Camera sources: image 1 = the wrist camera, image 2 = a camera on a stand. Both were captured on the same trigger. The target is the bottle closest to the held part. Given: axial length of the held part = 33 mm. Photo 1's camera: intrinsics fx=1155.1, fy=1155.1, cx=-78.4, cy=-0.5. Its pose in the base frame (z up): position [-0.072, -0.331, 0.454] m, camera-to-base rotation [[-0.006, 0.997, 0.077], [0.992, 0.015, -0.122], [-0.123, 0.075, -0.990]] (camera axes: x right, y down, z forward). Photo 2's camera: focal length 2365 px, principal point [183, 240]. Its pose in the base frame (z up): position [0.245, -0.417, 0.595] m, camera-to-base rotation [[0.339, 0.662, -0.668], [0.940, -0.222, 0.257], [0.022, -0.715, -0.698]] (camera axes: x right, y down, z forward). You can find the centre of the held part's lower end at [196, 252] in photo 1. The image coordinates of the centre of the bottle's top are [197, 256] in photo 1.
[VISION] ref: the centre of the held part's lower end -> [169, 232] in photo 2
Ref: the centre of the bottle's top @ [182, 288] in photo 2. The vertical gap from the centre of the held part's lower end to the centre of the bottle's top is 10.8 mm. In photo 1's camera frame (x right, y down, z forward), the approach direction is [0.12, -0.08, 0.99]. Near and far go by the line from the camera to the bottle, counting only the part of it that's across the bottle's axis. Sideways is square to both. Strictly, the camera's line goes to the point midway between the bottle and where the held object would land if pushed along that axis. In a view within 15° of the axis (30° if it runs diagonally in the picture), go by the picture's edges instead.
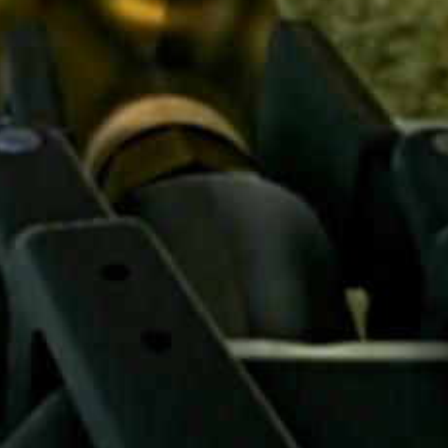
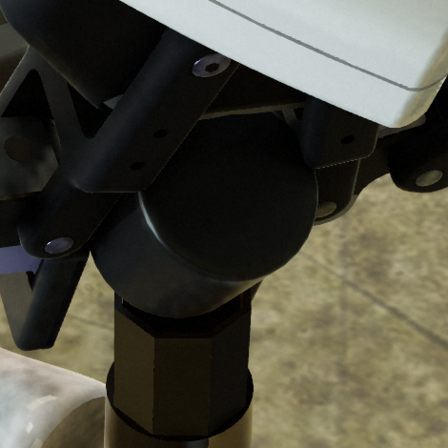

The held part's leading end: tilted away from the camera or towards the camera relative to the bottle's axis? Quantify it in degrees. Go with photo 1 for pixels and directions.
34.8° towards

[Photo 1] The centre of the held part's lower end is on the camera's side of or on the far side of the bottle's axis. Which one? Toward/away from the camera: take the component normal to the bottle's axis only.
Camera's side

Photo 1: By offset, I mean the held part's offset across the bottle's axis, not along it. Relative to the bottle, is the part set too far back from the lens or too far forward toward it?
Too far forward toward the lens, 3.9 mm.

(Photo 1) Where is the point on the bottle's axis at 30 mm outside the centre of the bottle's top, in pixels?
[228, 338]

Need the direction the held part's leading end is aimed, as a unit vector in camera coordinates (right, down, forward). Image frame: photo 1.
[0.01, -0.63, 0.77]

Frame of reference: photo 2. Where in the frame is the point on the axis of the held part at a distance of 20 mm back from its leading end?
[205, 204]

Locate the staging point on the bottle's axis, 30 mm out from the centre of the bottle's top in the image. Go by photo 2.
[186, 162]

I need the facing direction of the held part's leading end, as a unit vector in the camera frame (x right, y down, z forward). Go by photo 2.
[-0.30, 0.23, 0.93]

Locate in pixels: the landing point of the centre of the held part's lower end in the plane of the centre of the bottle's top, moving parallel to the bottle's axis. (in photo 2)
[168, 276]

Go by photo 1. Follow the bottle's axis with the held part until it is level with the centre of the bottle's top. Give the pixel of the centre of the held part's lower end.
[187, 229]
